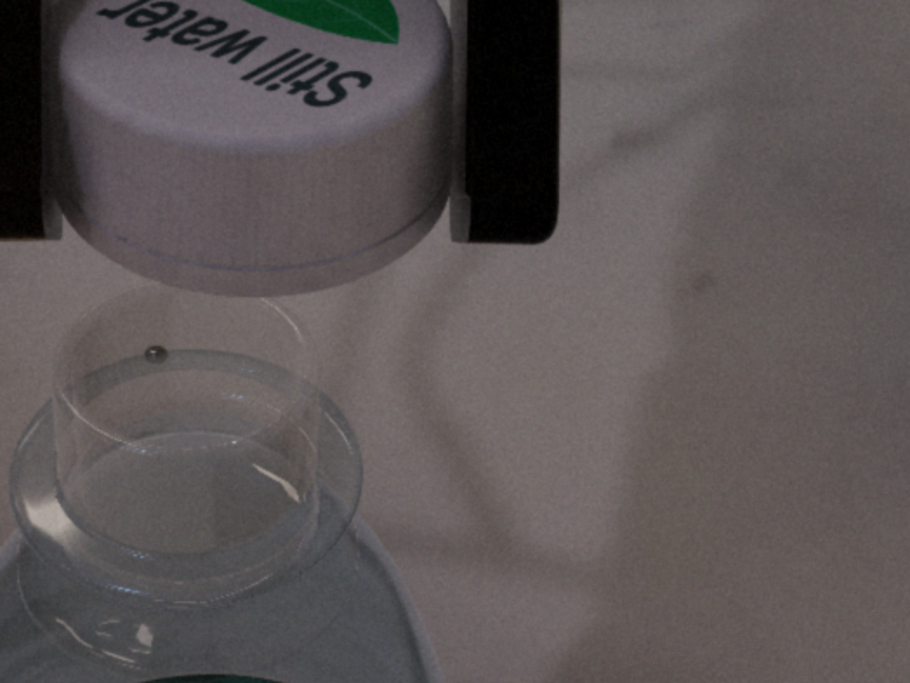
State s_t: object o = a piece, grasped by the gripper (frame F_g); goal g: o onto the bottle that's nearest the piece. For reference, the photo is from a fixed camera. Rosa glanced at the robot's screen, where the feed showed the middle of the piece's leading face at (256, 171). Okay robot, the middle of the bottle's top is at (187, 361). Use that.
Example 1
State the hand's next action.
Move the piece 6 mm left and 11 mm to the far side. Then guide it straight on.
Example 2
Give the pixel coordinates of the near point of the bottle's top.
(186, 458)
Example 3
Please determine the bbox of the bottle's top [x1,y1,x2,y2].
[50, 273, 321, 457]
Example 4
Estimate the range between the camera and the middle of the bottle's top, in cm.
23.1 cm
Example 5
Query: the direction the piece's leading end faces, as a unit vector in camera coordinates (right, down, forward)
[-0.17, 0.74, 0.65]
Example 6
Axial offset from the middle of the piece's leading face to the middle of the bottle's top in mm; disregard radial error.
34 mm
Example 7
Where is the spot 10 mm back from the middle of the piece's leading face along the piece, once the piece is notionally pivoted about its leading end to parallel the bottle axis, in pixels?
(256, 79)
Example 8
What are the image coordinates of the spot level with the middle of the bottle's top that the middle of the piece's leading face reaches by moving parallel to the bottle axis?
(253, 443)
